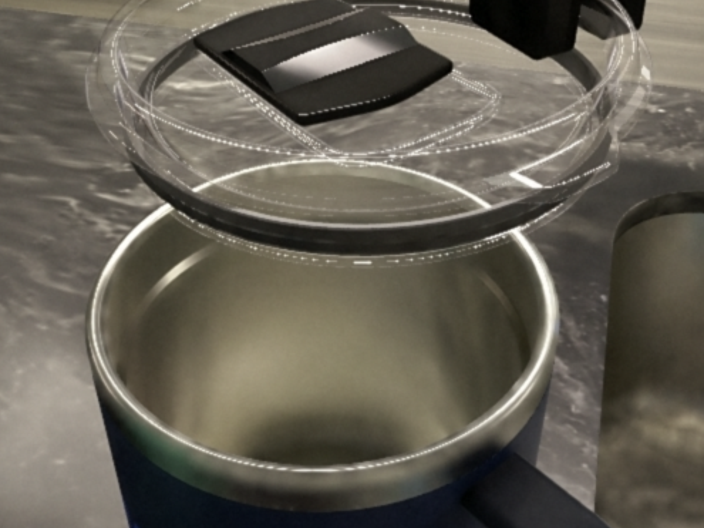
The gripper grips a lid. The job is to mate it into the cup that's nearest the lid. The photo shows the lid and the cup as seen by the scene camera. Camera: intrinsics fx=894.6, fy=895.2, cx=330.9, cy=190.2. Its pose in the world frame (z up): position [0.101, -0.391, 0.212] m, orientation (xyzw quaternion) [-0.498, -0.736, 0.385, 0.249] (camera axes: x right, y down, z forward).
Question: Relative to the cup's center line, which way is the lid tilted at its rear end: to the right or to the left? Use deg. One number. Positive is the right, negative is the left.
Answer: -1
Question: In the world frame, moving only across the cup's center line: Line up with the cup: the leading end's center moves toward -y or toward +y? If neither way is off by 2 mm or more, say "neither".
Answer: -y
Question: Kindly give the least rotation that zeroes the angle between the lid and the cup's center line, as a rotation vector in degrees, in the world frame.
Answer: [-1, 0, 0]
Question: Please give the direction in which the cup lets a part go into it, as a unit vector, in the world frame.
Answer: [0.00, 0.00, -1.00]
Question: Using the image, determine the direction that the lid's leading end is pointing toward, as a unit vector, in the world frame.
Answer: [0.01, 0.02, -1.00]
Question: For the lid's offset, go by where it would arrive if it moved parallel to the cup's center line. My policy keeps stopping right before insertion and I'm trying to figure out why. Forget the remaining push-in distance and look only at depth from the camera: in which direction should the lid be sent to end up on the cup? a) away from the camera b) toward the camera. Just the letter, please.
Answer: b
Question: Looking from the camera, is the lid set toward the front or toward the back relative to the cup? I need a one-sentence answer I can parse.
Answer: It is set toward the back.
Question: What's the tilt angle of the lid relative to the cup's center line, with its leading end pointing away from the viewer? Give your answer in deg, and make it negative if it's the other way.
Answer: -1
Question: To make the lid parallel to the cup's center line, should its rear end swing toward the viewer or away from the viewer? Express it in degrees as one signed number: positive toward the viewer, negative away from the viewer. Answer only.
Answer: 1
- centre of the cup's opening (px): (321, 283)
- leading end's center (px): (365, 121)
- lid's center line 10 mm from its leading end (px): (365, 69)
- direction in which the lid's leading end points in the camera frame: [0.04, 0.82, 0.57]
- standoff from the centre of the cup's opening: 34 mm
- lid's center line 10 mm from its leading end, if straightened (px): (366, 69)
